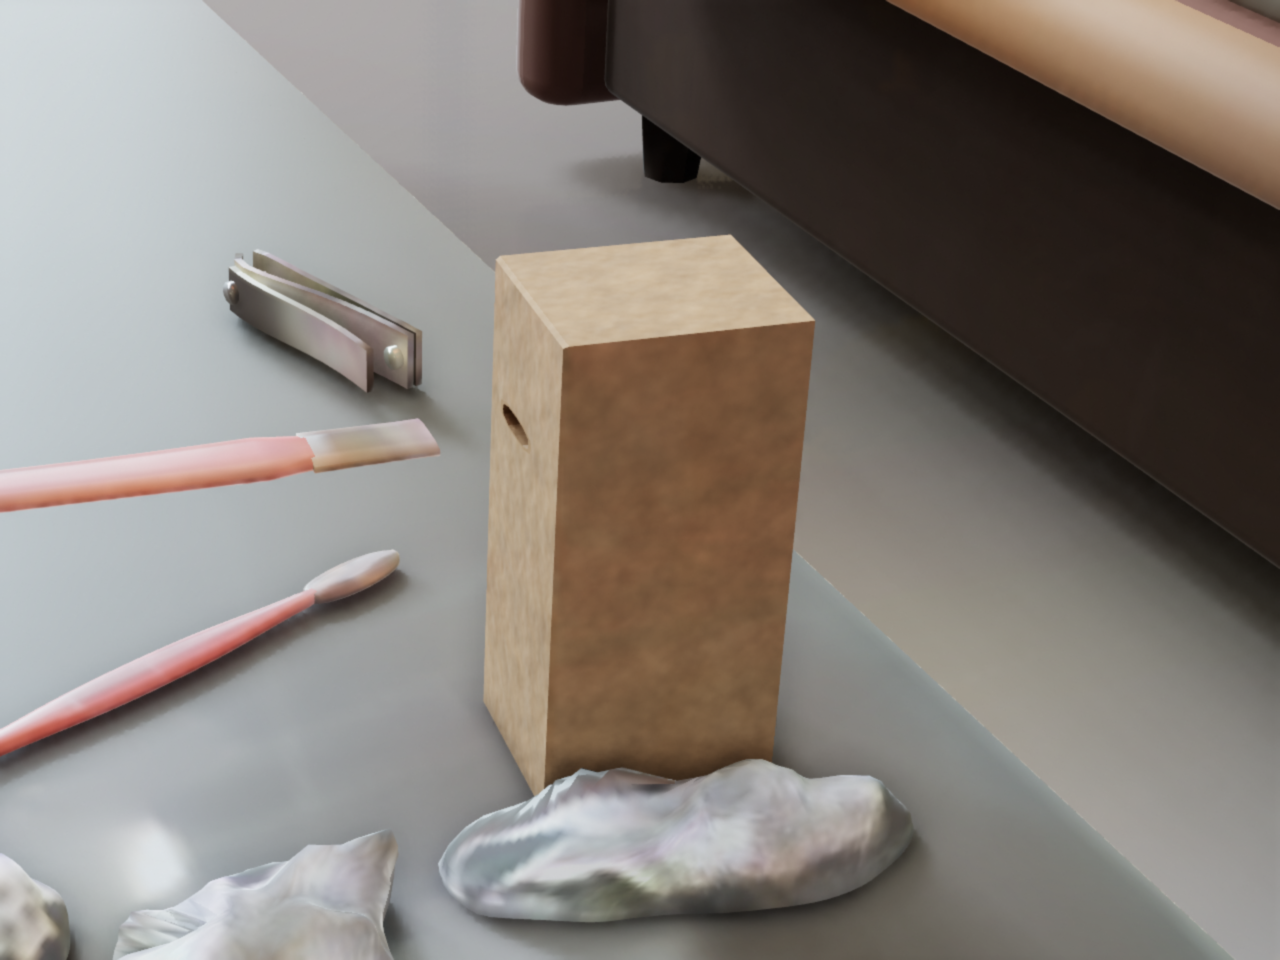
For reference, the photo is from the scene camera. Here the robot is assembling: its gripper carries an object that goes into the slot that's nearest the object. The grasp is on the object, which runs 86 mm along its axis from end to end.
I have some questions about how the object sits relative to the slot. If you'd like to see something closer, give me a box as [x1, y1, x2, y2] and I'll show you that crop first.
[30, 180, 610, 760]
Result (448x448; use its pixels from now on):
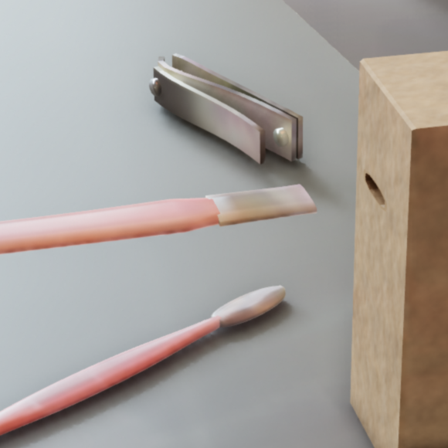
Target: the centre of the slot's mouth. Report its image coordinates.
[374, 190]
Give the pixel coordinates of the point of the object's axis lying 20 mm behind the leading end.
[175, 215]
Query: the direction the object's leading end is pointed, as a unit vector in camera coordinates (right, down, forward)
[0.93, -0.13, 0.34]
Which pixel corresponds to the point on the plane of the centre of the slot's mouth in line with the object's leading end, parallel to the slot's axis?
[381, 189]
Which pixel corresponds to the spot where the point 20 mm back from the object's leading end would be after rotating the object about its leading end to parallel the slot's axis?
[174, 214]
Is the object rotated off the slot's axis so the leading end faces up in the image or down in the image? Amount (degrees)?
0°
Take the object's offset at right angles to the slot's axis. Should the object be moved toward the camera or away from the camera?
away from the camera
